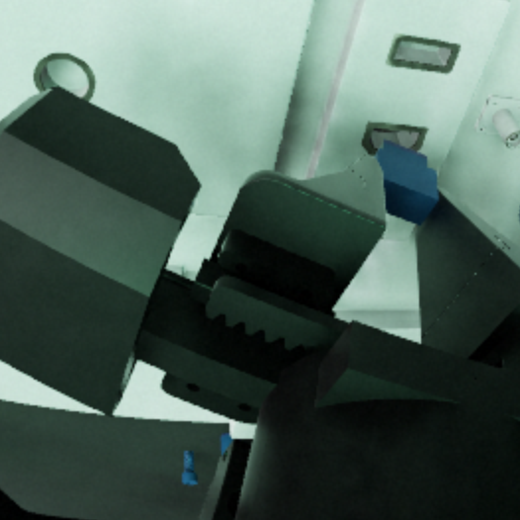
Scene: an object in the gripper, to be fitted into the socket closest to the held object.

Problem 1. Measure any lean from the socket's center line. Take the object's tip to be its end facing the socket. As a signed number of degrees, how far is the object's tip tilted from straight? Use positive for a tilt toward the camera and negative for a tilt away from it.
-13°
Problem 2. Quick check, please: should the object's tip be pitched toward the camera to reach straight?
Yes
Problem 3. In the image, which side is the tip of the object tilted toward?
Right
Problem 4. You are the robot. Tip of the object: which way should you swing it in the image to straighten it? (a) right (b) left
b
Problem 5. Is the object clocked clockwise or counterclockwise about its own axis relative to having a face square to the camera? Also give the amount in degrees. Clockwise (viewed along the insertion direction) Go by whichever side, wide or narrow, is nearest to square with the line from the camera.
clockwise, 24°
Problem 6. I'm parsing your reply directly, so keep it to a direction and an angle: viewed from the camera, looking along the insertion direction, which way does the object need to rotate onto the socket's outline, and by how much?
counterclockwise 6°
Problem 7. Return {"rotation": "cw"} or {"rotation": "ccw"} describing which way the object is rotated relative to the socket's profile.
{"rotation": "cw"}
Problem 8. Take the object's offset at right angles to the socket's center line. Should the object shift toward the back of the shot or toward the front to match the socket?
Toward the back
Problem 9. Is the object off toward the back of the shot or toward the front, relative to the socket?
Toward the front
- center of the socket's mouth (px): (392, 141)
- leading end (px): (401, 156)
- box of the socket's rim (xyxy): [369, 128, 419, 152]
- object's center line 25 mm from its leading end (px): (399, 198)
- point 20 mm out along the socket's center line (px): (405, 177)
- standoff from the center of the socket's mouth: 0.0121 m
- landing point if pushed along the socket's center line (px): (393, 134)
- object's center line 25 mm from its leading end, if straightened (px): (419, 206)
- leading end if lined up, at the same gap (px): (400, 162)
